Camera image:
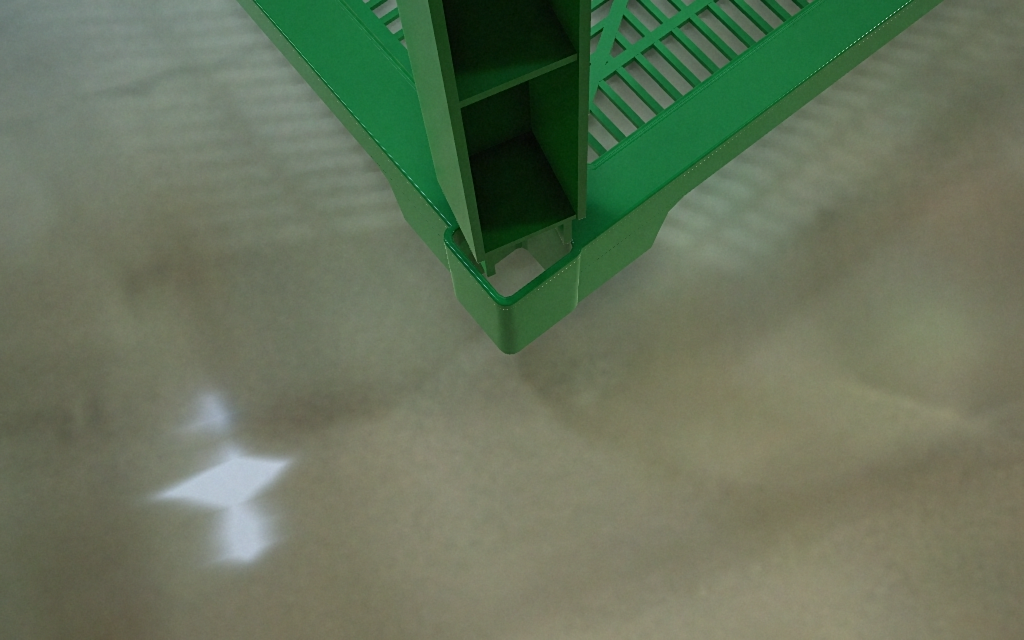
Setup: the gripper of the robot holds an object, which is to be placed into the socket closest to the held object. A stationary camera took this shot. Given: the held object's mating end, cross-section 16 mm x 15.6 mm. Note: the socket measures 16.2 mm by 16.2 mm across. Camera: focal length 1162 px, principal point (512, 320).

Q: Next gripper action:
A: Roll the object 14.3 deg counterclockwise, as seen from its upper end. Then push it straight in.
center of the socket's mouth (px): (512, 240)
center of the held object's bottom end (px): (511, 222)
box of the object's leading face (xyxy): [451, 168, 571, 278]
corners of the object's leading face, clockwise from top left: (451, 203), (533, 168), (571, 241), (487, 278)
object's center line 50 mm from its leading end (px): (492, 56)
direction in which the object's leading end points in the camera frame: [0.05, 0.36, 0.93]
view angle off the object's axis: 25.9 deg
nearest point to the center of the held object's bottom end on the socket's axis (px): (511, 223)
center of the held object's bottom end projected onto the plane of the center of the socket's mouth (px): (512, 239)
